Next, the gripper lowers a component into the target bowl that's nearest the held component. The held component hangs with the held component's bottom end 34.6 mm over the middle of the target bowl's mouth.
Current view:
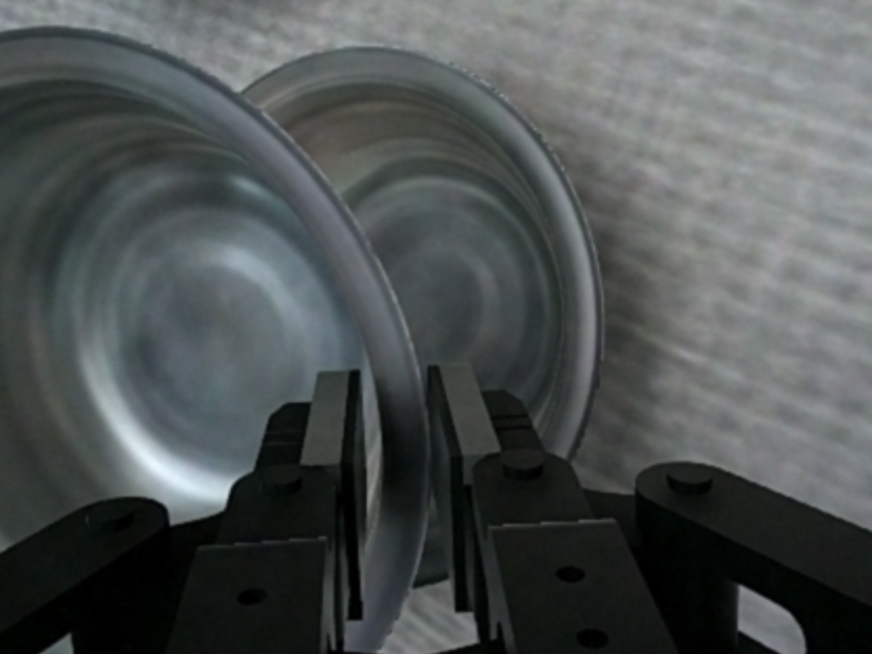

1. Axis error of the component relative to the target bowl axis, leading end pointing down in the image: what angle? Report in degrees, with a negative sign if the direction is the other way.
-12.5
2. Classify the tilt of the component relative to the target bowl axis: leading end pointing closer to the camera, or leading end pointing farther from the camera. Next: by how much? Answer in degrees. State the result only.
5.7 degrees farther
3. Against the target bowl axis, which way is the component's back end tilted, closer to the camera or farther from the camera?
Closer
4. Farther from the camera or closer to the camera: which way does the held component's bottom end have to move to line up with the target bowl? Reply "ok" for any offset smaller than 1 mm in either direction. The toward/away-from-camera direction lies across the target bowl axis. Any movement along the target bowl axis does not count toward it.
Closer
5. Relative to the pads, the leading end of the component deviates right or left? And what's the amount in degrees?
24.7 degrees right
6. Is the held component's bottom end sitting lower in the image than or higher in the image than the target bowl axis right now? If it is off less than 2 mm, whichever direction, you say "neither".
Lower
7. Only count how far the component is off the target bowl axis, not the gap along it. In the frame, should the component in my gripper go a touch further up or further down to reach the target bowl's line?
up
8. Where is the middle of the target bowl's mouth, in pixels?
(343,316)
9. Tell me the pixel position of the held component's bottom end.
(221,341)
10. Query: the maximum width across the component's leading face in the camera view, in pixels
324
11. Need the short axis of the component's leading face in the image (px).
264
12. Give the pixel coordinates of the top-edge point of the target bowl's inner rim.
(321,78)
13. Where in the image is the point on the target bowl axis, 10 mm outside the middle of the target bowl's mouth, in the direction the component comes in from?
(320,318)
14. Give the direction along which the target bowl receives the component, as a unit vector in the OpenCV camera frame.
[0.48, 0.01, 0.87]
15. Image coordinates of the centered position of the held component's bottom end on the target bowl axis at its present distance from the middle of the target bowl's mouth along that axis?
(253,324)
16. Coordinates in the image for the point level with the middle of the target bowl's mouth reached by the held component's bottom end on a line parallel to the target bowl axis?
(313,331)
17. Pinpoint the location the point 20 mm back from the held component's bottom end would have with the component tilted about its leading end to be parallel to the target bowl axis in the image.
(155,348)
